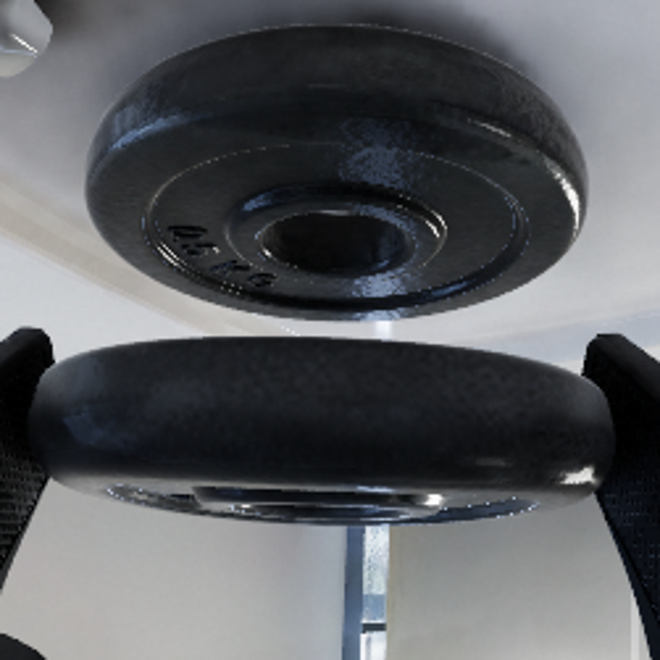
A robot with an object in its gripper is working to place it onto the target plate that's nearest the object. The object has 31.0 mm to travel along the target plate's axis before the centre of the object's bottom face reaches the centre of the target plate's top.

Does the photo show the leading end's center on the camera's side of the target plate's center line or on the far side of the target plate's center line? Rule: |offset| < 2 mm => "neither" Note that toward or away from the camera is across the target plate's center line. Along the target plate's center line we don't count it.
neither
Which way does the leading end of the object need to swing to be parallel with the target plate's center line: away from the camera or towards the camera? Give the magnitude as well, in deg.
towards, 1°
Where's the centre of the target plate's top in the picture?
(331, 250)
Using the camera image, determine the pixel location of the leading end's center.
(321, 417)
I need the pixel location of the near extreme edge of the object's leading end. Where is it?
(325, 330)
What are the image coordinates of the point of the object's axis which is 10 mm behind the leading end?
(319, 476)
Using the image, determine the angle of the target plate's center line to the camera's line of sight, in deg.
66°
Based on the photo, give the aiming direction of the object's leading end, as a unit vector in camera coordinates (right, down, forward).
[0.04, -0.84, 0.54]
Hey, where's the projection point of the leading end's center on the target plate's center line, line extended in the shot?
(324, 418)
